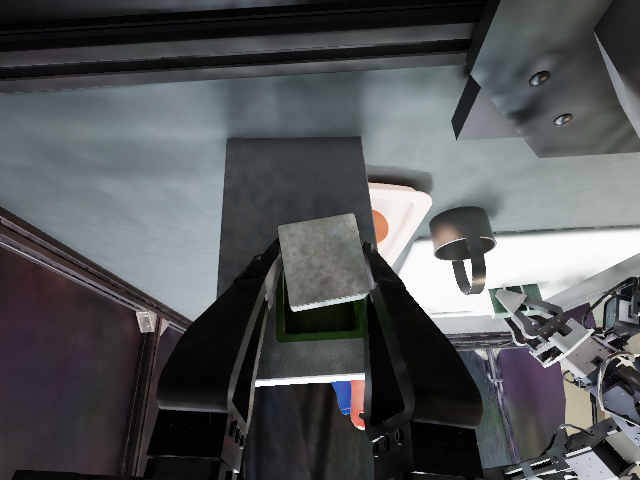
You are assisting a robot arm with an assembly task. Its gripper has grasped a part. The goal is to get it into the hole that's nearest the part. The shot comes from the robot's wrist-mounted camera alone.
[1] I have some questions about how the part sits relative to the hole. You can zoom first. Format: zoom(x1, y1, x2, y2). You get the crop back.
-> zoom(200, 190, 400, 390)
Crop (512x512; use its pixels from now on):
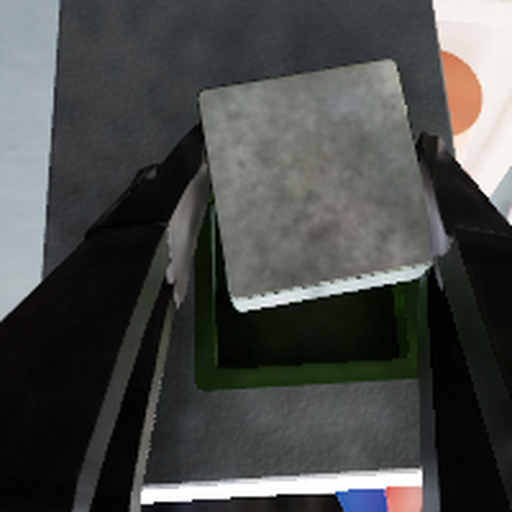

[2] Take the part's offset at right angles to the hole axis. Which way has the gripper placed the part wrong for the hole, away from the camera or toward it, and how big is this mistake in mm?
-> Away from the camera, 11 mm.

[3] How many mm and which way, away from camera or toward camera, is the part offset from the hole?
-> 11 mm away from the camera.

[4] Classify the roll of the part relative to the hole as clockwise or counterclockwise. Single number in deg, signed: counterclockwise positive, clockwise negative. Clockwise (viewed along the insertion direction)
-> 7

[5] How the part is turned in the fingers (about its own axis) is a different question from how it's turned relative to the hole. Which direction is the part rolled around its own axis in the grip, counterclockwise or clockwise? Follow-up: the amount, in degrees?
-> Counterclockwise, 14°

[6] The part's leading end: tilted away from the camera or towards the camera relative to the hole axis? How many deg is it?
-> Away, 9°

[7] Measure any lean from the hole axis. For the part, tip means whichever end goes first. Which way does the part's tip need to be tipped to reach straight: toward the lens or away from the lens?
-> Toward the lens, by 9°.

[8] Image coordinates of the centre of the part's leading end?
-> [311, 199]

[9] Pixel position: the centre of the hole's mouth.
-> [306, 265]

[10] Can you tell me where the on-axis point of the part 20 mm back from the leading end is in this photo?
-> [315, 175]

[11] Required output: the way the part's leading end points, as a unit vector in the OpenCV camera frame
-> [-0.03, 0.28, 0.96]

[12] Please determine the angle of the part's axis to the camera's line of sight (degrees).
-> 12°

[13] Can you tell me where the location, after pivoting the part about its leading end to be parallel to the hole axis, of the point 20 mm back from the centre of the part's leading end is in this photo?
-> [316, 158]

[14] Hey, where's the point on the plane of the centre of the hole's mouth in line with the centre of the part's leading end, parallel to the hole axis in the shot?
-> [309, 215]

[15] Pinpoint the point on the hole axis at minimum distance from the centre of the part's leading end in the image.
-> [308, 251]

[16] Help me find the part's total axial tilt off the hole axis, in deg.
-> 9°
